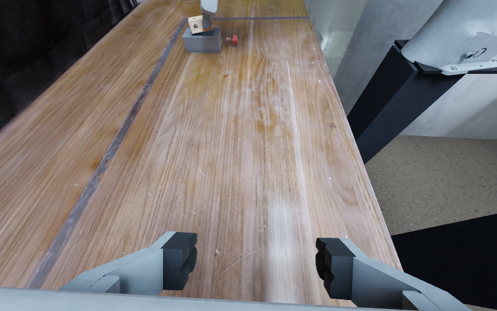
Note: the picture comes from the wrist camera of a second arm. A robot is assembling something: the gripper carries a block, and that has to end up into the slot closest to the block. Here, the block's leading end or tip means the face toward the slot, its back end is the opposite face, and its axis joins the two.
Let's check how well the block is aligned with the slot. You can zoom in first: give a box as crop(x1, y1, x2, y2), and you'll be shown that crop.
crop(140, 0, 240, 100)
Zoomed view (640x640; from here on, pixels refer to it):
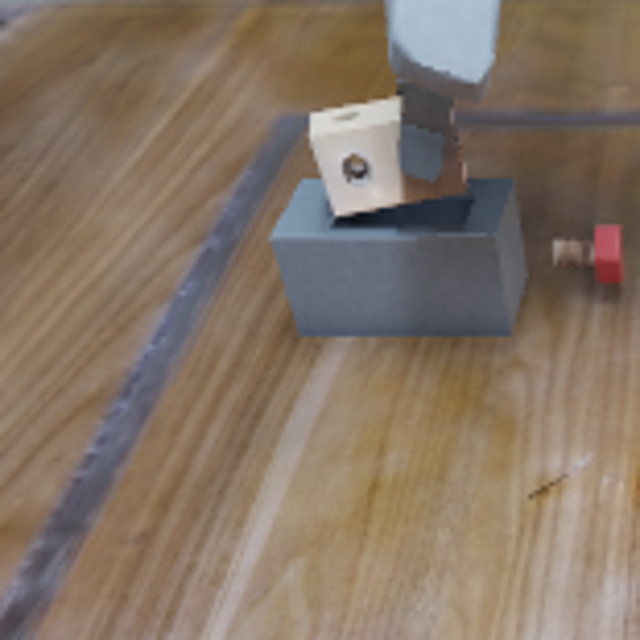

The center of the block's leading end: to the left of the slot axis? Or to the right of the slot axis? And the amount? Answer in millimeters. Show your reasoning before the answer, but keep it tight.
Leading end at (401, 193), slot at (403, 212)
Gap along the axis ≈ 8.2 mm
Pushed straight in, it lands at (405, 213)
Its miss has a component of 1.3 px right
Scale that way ≈ 2.18 px/mm
Offset = 1.3 / 2.18 = 0.6 mm
Answer: Right, 0.6 mm

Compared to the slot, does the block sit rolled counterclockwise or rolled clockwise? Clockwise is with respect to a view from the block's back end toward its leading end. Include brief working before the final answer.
Across its leading end, its midline runs from (335, 205) to (466, 180)
Matched to the slot, that would run from (337, 200) to (465, 186)
So it's rolled about 13° counterclockwise
Answer: Counterclockwise

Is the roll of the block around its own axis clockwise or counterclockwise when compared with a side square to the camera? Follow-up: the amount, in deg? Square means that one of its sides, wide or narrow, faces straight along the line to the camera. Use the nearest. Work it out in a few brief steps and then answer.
Across its leading end, its midline runs from (335, 205) to (466, 180)
Square to the camera, that would run from (335, 207) to (466, 178)
So it's rolled about 5° clockwise
Answer: Clockwise, 5°

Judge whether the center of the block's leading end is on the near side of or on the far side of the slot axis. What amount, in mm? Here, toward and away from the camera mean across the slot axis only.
Hard to tell from this view: probably between 12.0 mm to the near side and 6.0 mm to the far side. I'd look again from closer, or from another side.

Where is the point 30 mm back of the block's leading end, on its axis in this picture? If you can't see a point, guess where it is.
(378, 111)

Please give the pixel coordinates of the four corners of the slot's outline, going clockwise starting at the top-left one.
(345, 198), (474, 197), (464, 226), (330, 227)
